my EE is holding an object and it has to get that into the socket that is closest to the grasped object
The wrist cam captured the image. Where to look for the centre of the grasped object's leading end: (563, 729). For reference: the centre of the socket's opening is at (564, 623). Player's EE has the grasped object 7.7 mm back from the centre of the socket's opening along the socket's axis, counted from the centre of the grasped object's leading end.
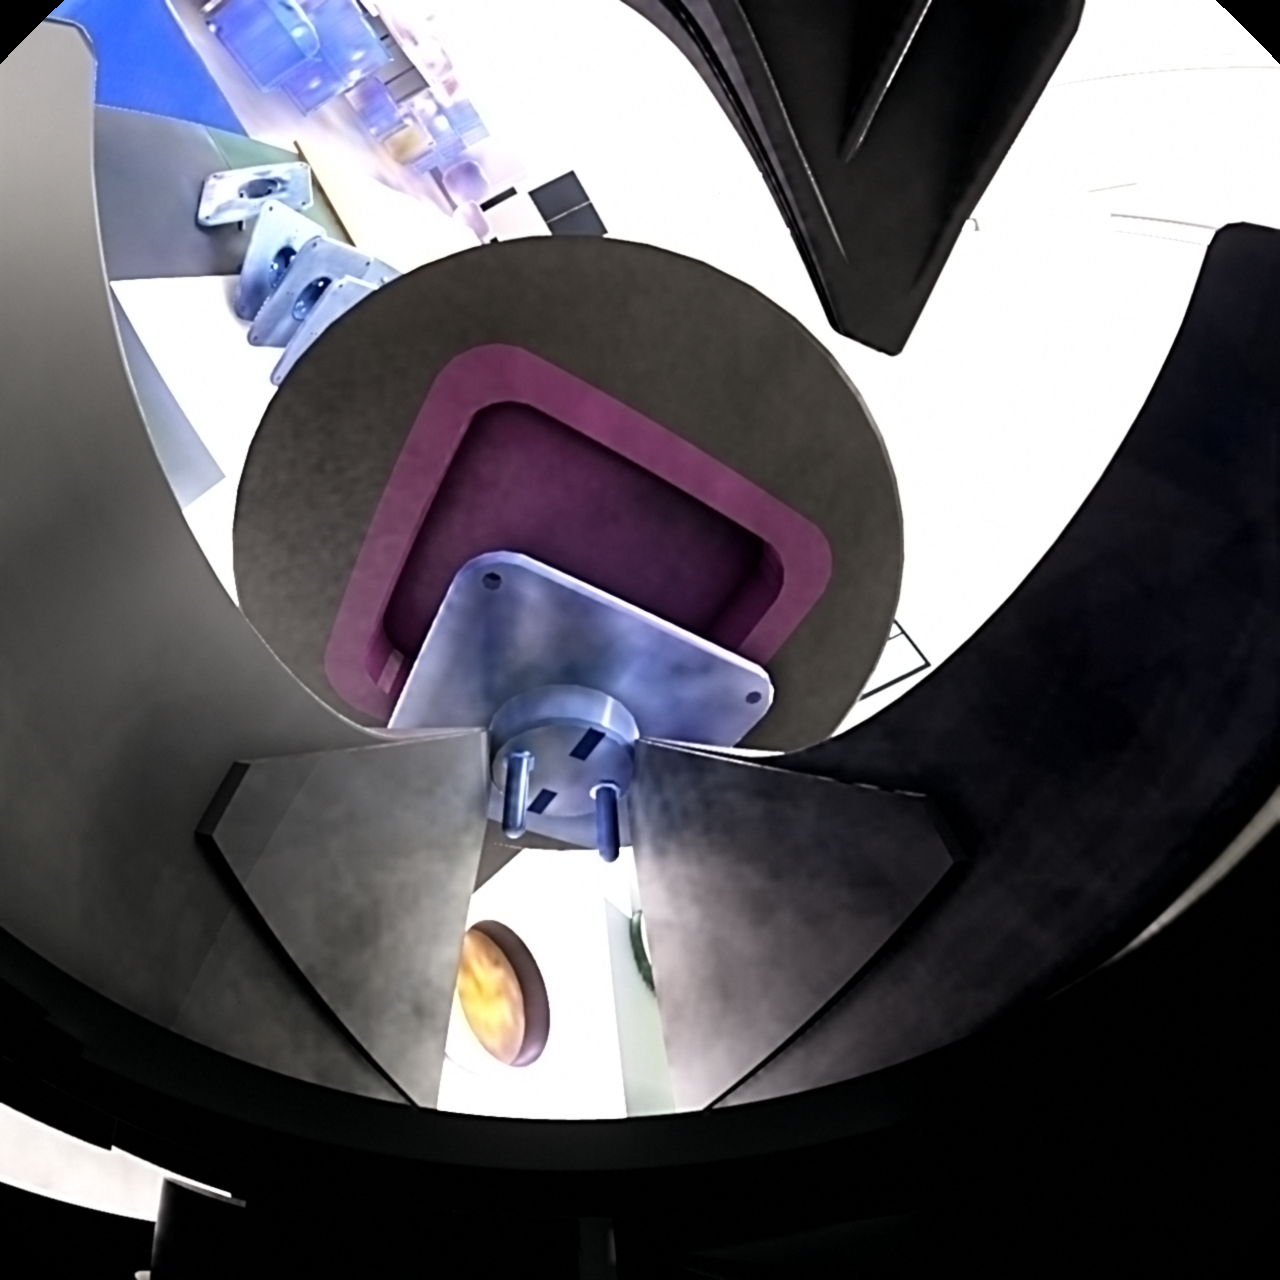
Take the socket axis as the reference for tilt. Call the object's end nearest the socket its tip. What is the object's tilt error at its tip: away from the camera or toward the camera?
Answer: The tip is off by 5.5° toward the camera.
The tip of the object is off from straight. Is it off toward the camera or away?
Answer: toward
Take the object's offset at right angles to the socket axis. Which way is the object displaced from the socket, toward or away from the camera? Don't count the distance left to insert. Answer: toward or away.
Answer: away
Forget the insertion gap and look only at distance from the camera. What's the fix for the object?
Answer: Move it toward the camera.
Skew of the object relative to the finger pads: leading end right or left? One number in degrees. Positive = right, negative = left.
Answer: -0.8
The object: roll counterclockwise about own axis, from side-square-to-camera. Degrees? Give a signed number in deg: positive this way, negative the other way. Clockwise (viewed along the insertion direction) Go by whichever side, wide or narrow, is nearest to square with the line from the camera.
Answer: -26.4
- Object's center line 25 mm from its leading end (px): (562, 831)
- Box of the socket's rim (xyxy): [353, 381, 803, 789]
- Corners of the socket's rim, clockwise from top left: (484, 381), (803, 564), (623, 789), (353, 678)
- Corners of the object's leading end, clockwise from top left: (477, 531), (787, 677), (619, 847), (371, 768)
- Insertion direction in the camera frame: [-0.09, -0.52, 0.85]
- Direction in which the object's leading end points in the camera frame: [-0.08, -0.60, 0.79]
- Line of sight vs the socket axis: 29.9°
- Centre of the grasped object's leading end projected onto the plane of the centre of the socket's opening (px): (564, 706)
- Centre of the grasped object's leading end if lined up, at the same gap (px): (563, 644)
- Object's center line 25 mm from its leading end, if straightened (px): (562, 822)
